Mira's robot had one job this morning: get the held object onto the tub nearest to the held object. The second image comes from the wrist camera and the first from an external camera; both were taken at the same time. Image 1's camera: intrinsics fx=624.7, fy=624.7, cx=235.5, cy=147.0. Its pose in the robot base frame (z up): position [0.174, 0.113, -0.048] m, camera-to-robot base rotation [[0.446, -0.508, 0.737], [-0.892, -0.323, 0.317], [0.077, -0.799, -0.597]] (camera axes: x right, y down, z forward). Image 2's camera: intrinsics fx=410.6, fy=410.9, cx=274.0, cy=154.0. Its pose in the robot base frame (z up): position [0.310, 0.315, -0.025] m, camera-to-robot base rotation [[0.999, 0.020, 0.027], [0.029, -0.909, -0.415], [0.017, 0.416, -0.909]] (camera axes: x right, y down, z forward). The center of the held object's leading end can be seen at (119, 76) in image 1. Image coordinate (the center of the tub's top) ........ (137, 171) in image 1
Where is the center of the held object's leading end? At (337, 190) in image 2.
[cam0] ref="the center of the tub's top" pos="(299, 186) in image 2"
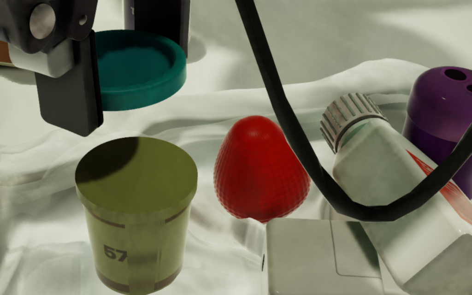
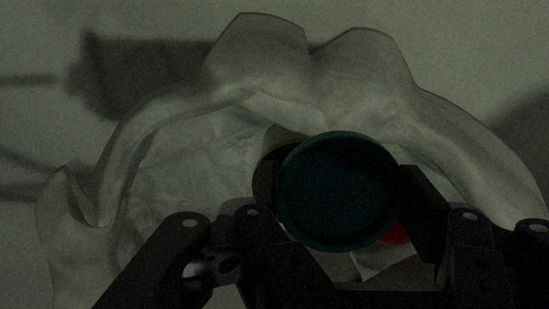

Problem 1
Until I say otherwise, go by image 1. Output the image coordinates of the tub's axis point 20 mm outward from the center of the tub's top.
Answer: (136, 129)

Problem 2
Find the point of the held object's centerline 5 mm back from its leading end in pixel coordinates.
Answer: (117, 64)

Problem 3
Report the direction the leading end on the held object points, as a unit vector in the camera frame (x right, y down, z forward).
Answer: [-0.01, 0.82, 0.58]

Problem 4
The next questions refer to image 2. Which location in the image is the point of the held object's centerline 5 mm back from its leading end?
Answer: (339, 195)

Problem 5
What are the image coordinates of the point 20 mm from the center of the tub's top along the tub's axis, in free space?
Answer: (302, 208)

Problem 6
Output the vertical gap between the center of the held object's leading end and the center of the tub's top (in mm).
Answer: 30.9 mm

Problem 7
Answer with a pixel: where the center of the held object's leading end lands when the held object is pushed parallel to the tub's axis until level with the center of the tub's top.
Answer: (327, 157)

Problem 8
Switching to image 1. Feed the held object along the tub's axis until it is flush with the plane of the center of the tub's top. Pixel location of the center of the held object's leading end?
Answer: (121, 142)

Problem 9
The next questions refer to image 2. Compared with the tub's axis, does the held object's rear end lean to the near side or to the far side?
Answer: near side

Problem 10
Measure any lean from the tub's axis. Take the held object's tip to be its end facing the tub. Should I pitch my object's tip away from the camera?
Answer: No.

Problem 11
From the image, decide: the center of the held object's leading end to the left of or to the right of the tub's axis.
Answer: right

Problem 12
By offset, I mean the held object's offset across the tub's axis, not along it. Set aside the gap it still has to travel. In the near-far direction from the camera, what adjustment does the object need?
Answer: Move it farther from the camera.

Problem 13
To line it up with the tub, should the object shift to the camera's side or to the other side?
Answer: the other side
